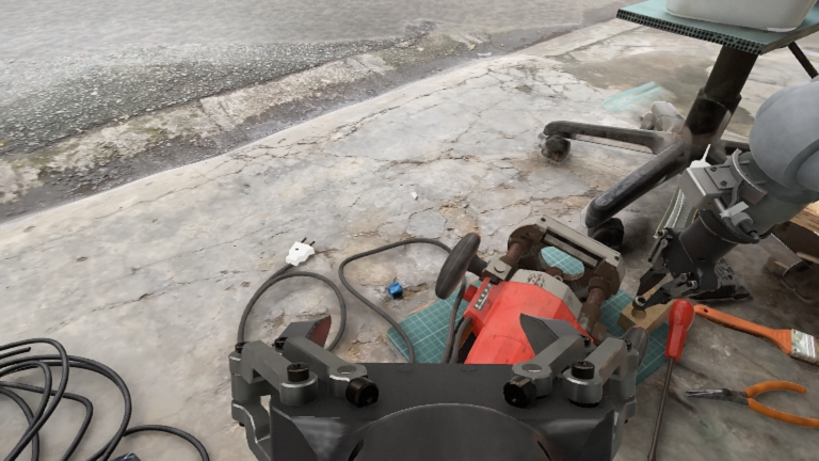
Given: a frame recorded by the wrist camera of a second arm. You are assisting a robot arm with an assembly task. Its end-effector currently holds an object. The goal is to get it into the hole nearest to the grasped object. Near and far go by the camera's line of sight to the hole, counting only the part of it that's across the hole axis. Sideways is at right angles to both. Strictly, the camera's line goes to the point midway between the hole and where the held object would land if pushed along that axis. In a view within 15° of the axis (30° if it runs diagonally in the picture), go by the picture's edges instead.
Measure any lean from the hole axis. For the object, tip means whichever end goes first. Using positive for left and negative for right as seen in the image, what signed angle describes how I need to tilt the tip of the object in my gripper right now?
-10°
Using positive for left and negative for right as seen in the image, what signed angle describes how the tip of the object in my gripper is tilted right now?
10°
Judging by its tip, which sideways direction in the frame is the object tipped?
Left
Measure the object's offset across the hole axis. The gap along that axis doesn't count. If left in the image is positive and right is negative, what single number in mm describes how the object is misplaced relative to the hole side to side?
+2.2 mm
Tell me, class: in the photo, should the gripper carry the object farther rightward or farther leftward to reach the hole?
It should carry it farther rightward.
